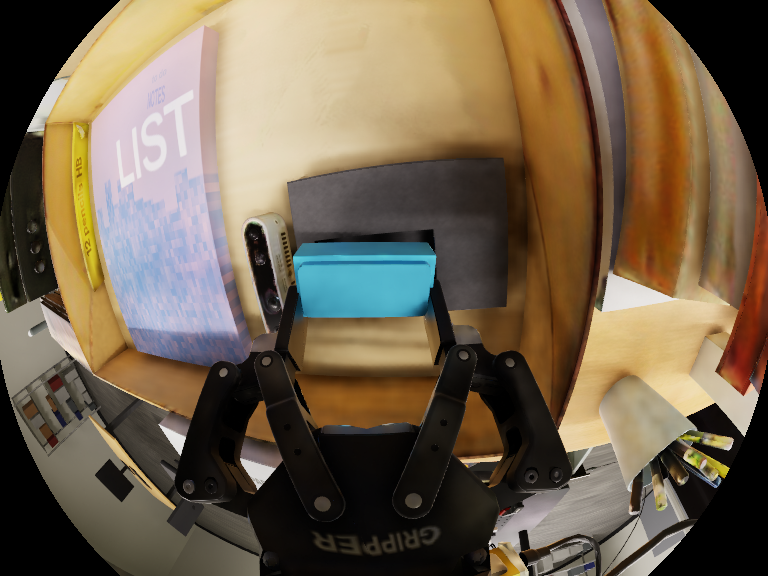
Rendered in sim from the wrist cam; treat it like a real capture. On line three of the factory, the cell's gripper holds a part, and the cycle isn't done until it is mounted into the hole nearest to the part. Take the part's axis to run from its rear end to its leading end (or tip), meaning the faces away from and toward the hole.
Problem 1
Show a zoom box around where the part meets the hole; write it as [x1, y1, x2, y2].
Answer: [230, 170, 480, 420]
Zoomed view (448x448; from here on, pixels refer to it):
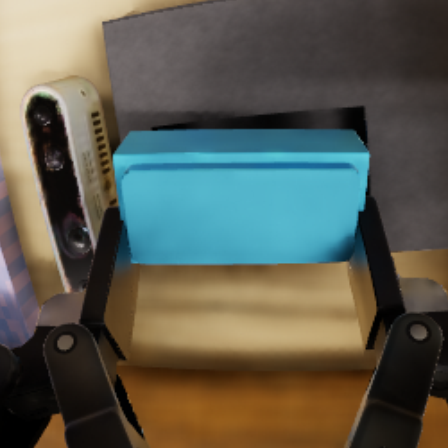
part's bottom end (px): (242, 181)
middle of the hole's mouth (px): (260, 172)
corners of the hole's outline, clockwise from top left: (151, 127), (365, 106), (372, 220), (169, 231)
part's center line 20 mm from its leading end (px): (241, 212)
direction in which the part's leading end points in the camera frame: [-0.05, -0.45, 0.89]
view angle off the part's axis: 23 degrees
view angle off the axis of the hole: 18 degrees
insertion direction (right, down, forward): [0.14, -0.33, 0.93]
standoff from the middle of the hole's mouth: 13.5 mm
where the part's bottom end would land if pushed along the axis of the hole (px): (250, 169)
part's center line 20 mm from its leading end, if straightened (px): (226, 203)
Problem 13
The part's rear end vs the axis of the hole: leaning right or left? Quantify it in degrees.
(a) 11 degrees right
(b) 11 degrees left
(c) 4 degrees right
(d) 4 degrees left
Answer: a
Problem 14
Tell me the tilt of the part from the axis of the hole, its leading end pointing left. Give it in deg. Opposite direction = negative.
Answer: 11
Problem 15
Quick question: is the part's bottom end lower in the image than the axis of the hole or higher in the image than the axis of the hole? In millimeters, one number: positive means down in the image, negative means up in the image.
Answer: -0.8
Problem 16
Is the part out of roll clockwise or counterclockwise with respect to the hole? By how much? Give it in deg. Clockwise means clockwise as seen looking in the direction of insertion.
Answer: clockwise, 8 degrees
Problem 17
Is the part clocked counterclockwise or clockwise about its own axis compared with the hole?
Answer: clockwise
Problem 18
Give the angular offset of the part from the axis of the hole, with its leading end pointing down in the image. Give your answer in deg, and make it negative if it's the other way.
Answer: -7
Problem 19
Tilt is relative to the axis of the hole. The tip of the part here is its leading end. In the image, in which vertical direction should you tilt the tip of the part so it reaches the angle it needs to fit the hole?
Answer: Down
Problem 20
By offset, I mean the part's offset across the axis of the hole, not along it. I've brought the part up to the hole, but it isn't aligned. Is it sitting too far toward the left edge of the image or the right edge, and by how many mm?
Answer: The left edge, 3.0 mm
